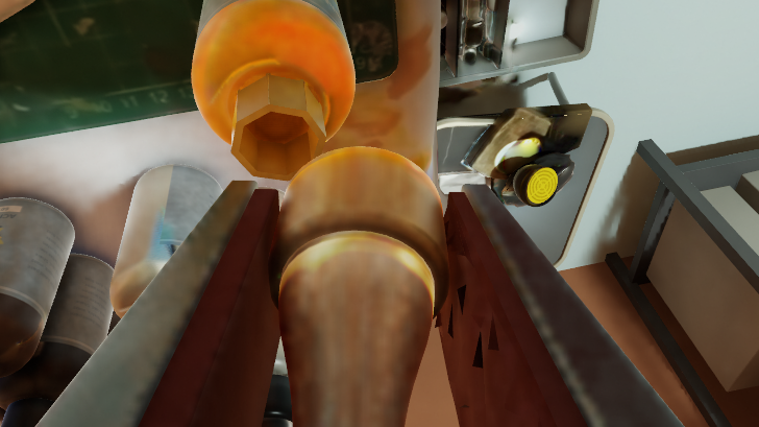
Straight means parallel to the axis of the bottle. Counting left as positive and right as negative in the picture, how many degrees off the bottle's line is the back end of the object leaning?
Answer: 10°

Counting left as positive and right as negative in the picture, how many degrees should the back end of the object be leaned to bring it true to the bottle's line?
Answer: -10°

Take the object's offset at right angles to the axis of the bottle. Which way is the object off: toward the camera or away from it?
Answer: Toward the camera, 6.2 mm.

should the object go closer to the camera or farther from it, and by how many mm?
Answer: farther from the camera, 6.2 mm

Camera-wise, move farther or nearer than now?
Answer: Farther

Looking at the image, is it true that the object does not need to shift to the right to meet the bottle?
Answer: Yes

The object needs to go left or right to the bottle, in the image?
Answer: Left

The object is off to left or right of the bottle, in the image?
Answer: Right

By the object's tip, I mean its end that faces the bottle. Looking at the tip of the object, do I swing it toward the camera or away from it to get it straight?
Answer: Toward
